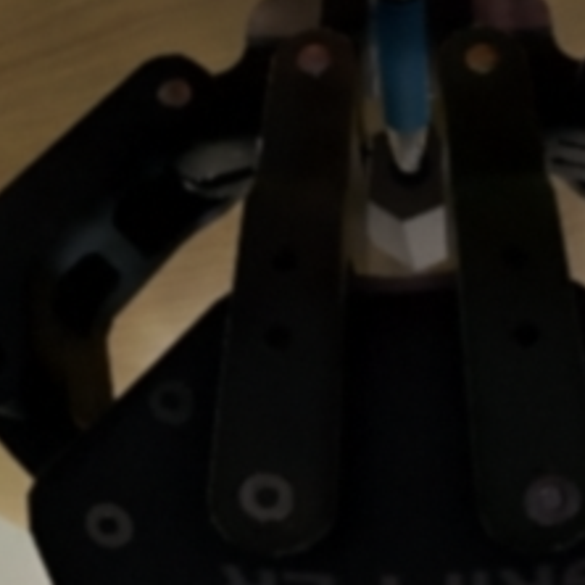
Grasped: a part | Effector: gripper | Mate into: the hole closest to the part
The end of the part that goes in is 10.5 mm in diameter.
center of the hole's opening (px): (410, 167)
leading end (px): (408, 166)
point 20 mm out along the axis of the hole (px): (403, 131)
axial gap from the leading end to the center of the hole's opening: 10.8 mm
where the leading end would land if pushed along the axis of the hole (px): (412, 184)
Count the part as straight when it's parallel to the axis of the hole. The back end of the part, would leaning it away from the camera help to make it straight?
No
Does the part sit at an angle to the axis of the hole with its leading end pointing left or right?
left
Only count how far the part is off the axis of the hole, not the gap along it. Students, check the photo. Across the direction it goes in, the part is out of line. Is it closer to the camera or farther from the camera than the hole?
Closer
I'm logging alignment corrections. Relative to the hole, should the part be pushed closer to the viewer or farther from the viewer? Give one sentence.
It should be pushed farther from the viewer.
